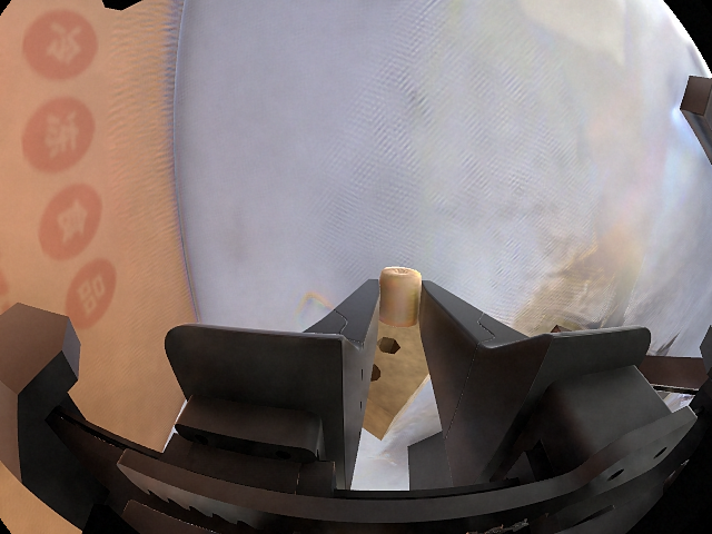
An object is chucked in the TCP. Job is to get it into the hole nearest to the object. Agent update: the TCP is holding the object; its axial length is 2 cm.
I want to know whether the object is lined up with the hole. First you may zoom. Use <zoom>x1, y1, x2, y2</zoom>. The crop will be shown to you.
<zoom>280, 220, 480, 420</zoom>
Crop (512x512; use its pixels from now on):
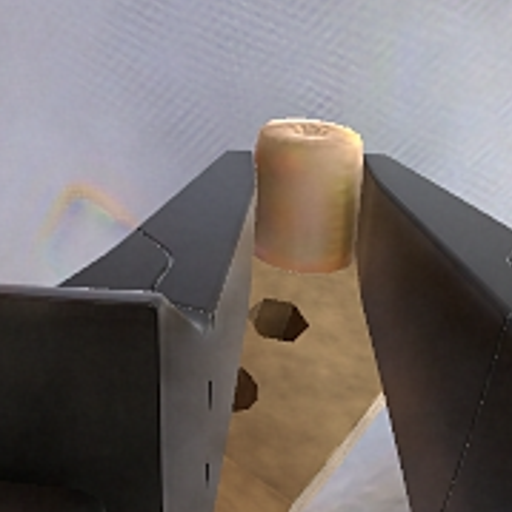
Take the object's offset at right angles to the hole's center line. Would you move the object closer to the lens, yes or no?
No
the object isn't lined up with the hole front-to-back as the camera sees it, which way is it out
forward, toward the camera
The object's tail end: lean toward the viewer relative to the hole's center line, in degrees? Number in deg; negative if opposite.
-7
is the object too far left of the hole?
no
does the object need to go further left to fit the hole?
yes
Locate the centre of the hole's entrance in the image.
(212,380)
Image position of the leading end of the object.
(300,253)
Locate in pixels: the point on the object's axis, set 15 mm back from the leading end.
(307,161)
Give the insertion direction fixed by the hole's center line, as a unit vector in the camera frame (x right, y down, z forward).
[-0.17, 0.84, 0.51]
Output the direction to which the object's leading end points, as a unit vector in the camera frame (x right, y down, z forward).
[-0.01, 0.93, 0.36]
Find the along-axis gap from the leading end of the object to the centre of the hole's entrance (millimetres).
35 mm
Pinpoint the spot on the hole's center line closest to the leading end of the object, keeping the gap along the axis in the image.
(256,233)
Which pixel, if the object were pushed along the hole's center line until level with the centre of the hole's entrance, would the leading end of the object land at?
(248,398)
